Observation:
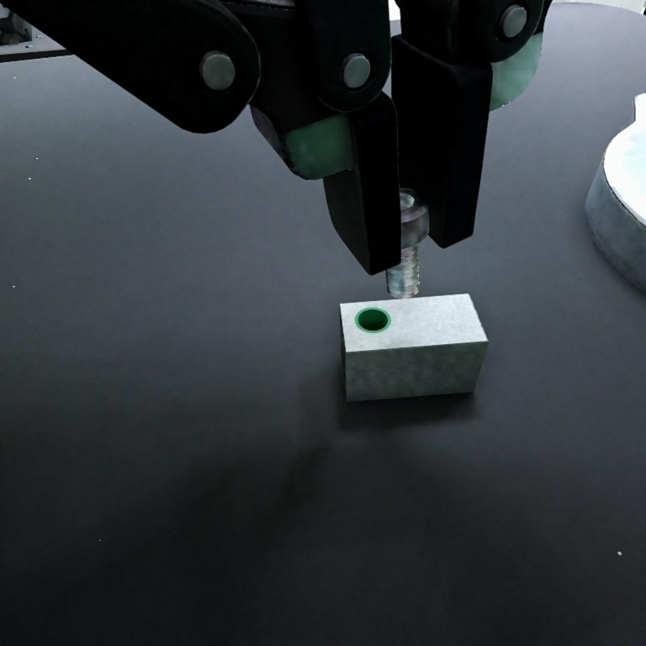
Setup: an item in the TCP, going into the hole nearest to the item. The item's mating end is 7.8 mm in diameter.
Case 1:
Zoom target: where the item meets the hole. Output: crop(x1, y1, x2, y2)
crop(290, 210, 480, 400)
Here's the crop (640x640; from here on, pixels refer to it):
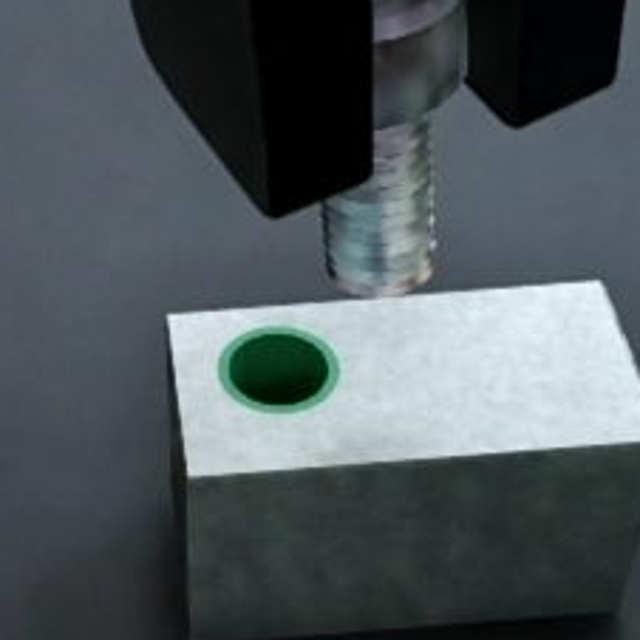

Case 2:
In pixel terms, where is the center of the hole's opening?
(278, 368)

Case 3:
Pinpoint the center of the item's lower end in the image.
(380, 261)

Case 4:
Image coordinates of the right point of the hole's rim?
(329, 372)

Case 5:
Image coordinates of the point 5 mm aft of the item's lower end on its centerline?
(376, 208)

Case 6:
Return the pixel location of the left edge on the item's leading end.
(325, 262)

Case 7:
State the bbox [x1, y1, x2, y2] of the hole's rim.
[227, 333, 329, 406]

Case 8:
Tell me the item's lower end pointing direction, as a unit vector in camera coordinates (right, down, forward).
[0.16, 0.70, 0.70]

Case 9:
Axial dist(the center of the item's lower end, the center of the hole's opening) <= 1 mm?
No

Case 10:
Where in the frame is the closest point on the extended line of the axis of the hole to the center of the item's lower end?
(284, 204)

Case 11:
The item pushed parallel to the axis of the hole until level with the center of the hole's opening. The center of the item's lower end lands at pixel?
(363, 426)

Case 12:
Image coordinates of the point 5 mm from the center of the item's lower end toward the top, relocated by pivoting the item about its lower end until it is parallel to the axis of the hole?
(385, 208)

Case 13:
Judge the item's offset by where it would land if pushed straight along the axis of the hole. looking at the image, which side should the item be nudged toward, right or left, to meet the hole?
left

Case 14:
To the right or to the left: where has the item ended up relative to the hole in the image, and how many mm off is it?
To the right, 7.3 mm

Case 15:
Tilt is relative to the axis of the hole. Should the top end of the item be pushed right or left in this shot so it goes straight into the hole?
Right.

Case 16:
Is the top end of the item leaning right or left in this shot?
Left.

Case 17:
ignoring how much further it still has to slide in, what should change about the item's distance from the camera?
make it farther

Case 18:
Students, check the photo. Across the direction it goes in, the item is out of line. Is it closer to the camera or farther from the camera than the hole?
Closer
